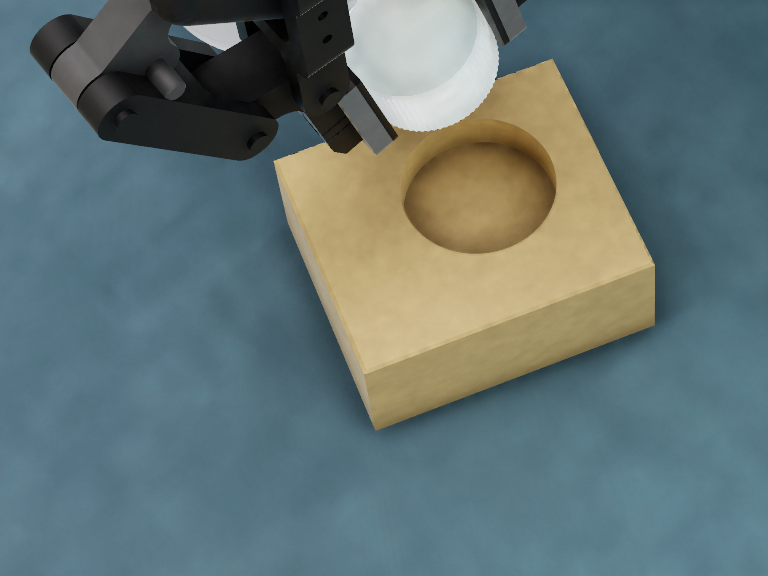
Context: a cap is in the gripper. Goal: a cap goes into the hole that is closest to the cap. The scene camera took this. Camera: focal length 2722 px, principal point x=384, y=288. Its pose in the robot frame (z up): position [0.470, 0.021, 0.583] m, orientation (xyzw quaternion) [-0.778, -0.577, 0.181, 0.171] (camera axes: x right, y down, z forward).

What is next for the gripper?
Swing the cap's back end 11° to the right and 6° further from the camera, pivoting on its lower end. Shift the cap 7.9 mm to the right and 14.1 mm nearer to the camera. Then guide it straight in.
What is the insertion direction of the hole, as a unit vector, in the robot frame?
[0.00, 0.00, -1.00]
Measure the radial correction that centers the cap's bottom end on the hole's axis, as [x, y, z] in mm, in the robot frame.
[15.4, 5.2, 0.0]
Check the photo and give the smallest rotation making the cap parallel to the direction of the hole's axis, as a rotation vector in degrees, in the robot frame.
[-12, -4, 0]
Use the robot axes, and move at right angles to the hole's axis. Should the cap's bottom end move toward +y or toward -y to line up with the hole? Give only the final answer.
+y
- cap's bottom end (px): x=429, y=66
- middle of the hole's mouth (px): x=477, y=185
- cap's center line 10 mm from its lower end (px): x=418, y=47
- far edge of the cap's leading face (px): x=421, y=3
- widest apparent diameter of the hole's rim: 157 px
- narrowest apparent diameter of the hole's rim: 134 px
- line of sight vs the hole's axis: 31°
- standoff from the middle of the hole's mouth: 31.3 mm
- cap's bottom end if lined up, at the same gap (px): x=470, y=114
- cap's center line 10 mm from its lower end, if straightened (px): x=426, y=42
